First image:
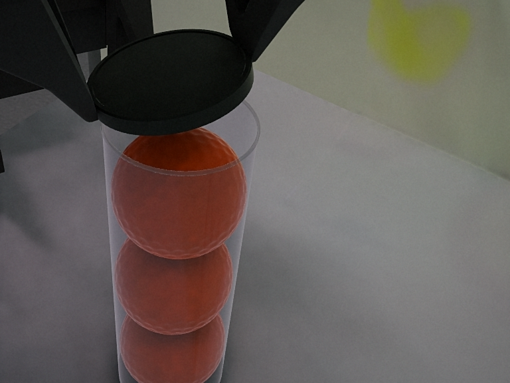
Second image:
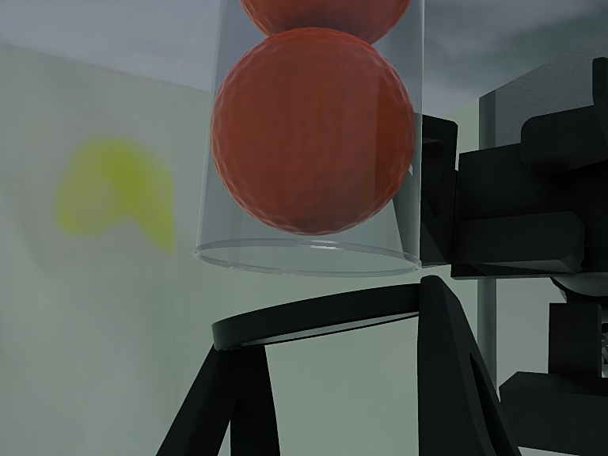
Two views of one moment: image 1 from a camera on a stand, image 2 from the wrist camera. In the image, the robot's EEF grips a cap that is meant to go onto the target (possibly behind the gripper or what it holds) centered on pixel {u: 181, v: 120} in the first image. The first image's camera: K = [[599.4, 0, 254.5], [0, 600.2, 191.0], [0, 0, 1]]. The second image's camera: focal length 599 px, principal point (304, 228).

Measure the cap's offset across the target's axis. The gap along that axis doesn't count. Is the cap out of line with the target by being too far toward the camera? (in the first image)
No
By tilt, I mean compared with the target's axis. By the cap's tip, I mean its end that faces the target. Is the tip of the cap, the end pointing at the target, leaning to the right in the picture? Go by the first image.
Yes
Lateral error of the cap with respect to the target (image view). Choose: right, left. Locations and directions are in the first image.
Left
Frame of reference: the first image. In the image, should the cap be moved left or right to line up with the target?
Right
